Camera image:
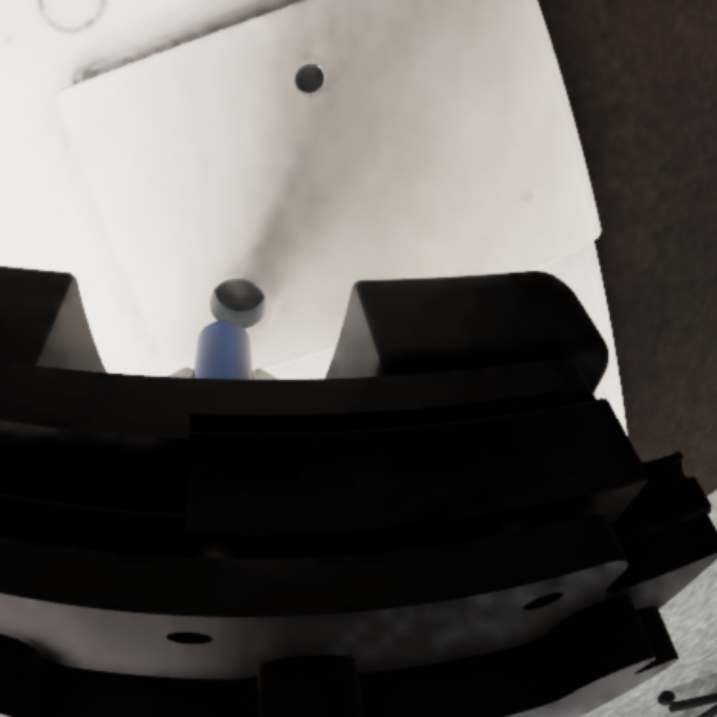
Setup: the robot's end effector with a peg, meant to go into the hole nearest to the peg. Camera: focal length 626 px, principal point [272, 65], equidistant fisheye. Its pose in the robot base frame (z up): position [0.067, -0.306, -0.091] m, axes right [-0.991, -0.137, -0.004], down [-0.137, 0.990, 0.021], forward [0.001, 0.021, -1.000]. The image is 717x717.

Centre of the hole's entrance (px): [237, 304]
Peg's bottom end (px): [224, 343]
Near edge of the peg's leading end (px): [227, 320]
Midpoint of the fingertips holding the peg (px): [220, 381]
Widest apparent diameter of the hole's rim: 56 px
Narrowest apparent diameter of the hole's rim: 49 px
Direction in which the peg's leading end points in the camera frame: [-0.06, 0.00, 1.00]
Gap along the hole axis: 12.1 mm
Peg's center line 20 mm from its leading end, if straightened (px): [218, 376]
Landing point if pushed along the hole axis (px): [227, 327]

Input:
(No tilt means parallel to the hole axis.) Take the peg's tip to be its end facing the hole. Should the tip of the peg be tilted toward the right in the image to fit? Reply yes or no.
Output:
yes

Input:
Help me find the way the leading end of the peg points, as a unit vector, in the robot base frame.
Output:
[0.06, 0.03, -1.00]

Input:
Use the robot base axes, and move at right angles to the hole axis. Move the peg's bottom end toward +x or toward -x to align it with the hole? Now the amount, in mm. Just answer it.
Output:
-x, 2.4 mm

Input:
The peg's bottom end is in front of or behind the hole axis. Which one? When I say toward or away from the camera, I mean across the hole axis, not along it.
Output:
Behind

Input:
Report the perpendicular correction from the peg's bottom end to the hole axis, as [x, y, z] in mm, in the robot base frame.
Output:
[-2.4, -8.4, 0.0]

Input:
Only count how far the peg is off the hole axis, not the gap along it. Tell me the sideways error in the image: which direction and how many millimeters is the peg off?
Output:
Left, 2.2 mm

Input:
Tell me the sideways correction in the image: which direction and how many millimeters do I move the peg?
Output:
Right, 2.2 mm
